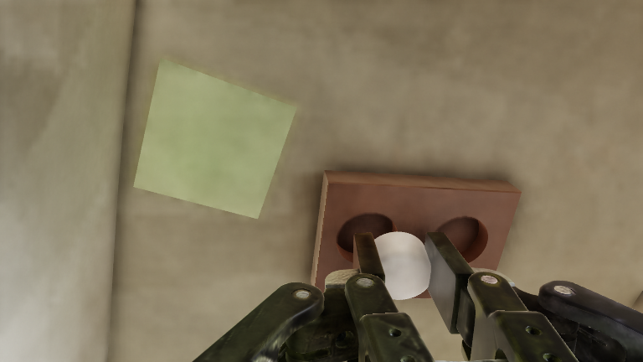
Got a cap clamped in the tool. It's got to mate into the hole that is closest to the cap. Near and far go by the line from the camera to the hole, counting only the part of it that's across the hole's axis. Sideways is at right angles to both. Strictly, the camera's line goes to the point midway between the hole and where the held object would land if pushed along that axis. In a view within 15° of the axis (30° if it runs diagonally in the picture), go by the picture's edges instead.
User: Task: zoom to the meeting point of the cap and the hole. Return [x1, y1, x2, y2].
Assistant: [290, 160, 480, 350]
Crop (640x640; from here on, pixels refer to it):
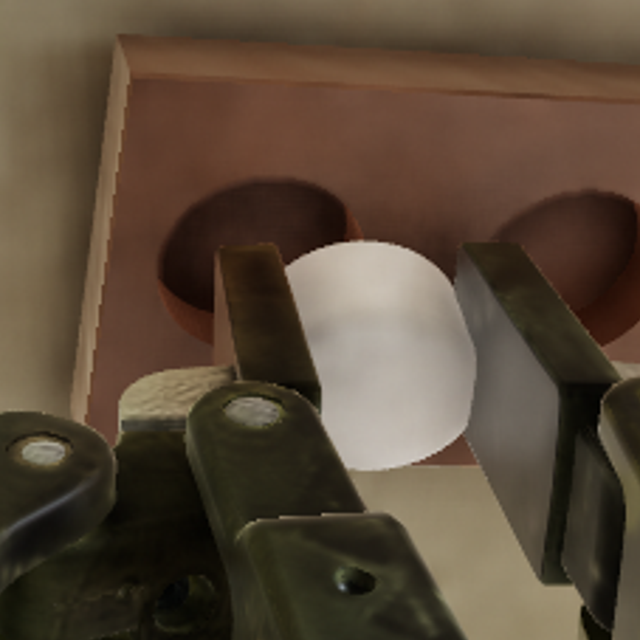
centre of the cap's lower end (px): (357, 322)
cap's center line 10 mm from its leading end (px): (370, 374)
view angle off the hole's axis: 34°
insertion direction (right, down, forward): [-0.13, -0.39, 0.91]
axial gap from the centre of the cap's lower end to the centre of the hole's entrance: 7 mm
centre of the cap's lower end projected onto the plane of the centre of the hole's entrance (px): (340, 290)
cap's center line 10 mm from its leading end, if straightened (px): (382, 370)
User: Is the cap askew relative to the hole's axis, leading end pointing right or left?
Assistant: right
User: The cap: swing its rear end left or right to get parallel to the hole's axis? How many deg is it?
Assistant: right, 8°
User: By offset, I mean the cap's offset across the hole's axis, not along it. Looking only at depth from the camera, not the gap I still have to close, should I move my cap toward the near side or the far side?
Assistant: Toward the near side.
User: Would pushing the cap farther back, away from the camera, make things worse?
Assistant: Yes
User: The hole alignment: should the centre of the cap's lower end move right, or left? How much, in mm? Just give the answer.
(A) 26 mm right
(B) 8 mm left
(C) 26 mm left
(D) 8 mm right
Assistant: B
